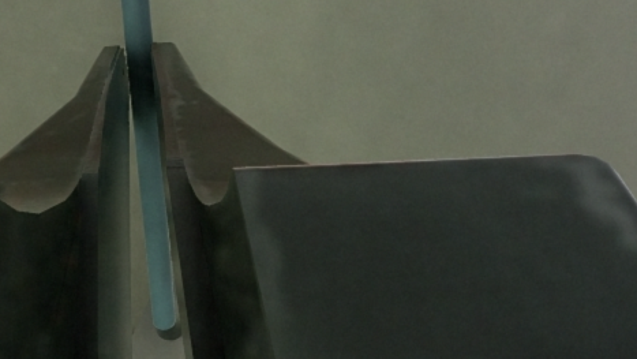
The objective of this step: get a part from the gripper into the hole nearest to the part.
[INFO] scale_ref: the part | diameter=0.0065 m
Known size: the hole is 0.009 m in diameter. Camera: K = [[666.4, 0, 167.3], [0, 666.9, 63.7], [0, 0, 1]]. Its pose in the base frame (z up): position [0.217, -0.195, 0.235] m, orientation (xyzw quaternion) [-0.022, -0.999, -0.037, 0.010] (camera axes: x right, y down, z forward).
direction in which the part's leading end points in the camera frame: [0.06, 0.85, 0.52]
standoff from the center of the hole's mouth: 6 mm
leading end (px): (164, 322)
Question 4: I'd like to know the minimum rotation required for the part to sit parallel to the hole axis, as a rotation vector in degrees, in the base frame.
[-4, 0, 0]
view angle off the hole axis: 33°
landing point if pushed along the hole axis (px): (165, 334)
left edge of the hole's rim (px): (155, 328)
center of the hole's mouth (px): (170, 326)
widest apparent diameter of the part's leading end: 23 px
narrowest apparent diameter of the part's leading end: 19 px
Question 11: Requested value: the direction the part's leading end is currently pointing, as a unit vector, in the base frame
[-0.03, 0.89, -0.46]
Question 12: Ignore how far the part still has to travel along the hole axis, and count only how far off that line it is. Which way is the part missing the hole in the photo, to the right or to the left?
It's missing it to the left.
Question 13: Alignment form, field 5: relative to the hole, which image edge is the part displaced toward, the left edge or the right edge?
Left edge
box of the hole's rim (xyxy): [155, 313, 185, 340]
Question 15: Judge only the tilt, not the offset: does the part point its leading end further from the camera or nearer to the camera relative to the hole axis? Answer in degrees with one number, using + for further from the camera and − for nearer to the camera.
-4
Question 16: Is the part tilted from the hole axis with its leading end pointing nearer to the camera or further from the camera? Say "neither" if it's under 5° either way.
neither
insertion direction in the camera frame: [0.05, 0.81, 0.58]
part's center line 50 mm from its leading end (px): (152, 193)
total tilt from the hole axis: 4°
